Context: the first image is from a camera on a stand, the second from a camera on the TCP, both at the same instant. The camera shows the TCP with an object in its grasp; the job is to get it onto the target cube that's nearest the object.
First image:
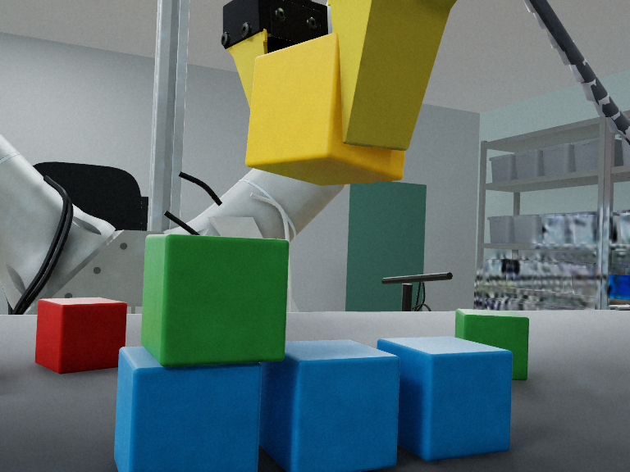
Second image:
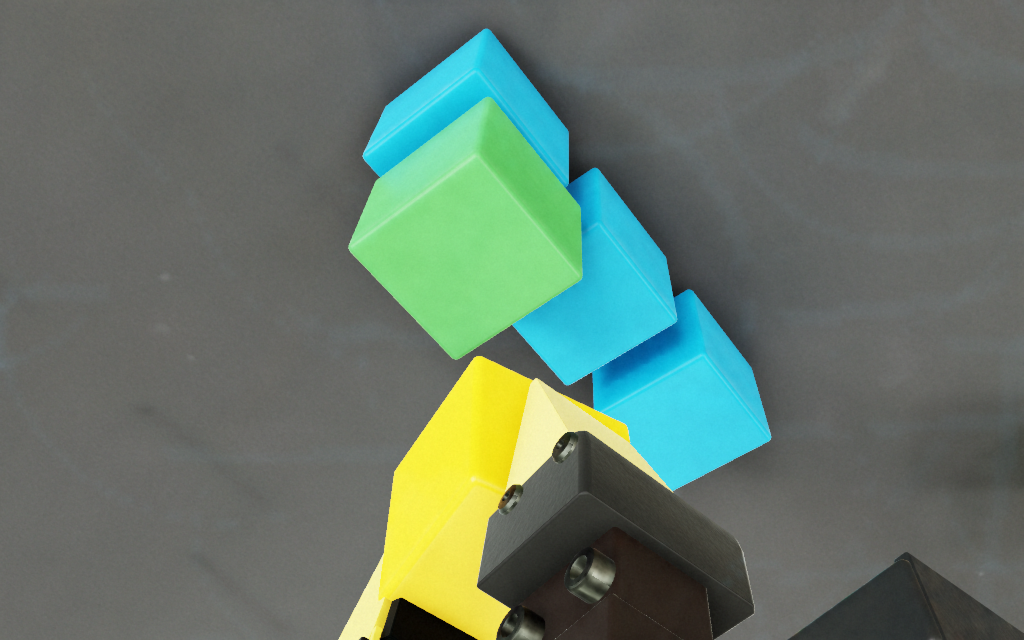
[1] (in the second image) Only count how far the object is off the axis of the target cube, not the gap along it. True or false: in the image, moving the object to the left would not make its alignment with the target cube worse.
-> False

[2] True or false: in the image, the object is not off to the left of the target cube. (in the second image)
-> False

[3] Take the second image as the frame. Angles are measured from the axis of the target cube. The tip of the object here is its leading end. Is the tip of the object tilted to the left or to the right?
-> The tip is tilted to the left.

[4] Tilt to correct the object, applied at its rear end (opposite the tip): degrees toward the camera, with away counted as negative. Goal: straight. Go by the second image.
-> 2°

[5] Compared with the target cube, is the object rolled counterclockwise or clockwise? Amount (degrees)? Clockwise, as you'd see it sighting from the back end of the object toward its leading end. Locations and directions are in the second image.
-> Counterclockwise, 22°

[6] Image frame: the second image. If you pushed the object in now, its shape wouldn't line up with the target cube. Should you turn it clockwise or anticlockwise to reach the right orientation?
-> Turn it clockwise.
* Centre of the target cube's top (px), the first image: (327, 348)
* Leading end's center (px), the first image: (324, 173)
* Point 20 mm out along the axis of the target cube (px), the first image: (330, 277)
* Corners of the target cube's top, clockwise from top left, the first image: (259, 341), (349, 338), (402, 356), (298, 361)
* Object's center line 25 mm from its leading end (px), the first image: (332, 80)
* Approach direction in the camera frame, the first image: [-0.04, 1.00, -0.03]
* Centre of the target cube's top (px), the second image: (582, 309)
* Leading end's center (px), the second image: (509, 447)
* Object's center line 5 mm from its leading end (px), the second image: (509, 467)
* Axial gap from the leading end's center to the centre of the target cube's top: 47.7 mm
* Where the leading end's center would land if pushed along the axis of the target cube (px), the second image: (520, 307)
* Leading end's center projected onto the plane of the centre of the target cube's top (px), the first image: (316, 356)

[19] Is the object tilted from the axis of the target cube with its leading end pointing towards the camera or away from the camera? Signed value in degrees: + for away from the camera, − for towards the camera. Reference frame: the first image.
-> -3

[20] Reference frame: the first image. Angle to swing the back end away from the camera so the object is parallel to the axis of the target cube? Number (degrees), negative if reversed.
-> -3
